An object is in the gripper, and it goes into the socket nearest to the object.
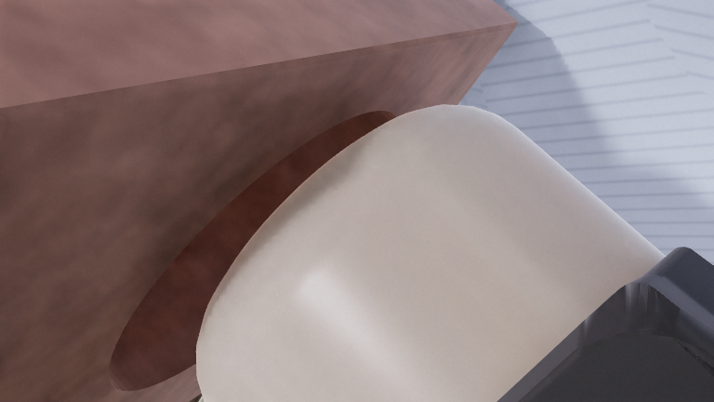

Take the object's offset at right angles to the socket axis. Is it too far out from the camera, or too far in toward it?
Too far in toward the camera, 21 mm.
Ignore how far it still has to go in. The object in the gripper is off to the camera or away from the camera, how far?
To the camera, 21 mm.
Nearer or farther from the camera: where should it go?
farther
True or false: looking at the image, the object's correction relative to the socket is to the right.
False
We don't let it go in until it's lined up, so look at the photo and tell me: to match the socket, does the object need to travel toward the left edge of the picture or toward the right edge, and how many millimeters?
Toward the left edge, 12 mm
